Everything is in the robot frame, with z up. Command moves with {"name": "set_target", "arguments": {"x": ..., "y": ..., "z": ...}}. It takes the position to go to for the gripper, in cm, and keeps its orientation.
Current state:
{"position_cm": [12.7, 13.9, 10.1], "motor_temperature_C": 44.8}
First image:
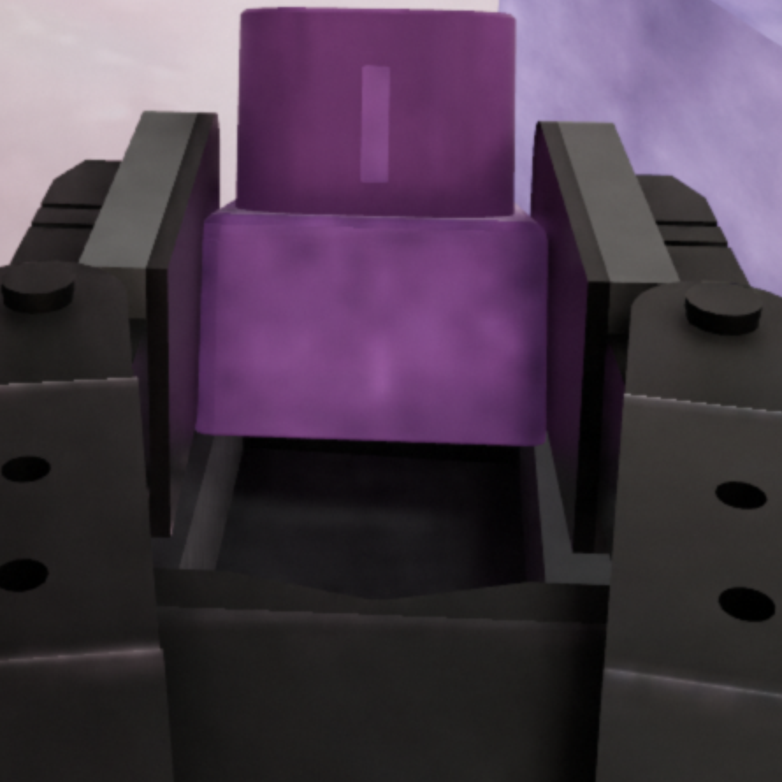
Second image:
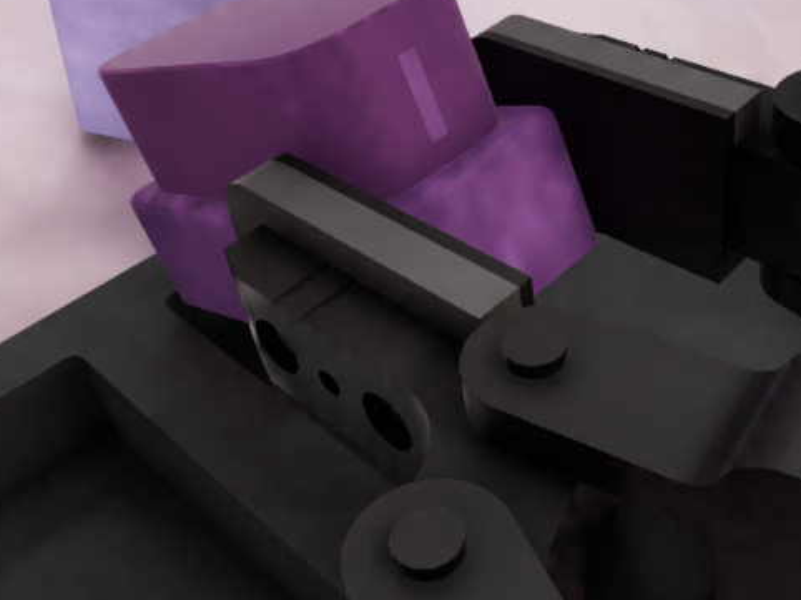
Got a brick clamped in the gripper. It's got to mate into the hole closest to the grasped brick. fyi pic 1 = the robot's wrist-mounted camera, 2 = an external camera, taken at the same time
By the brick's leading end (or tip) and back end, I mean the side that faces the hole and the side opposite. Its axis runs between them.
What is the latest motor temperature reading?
44.8 C
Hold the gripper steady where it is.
{"name": "set_target", "arguments": {"x": 12.7, "y": 13.9, "z": 10.1}}
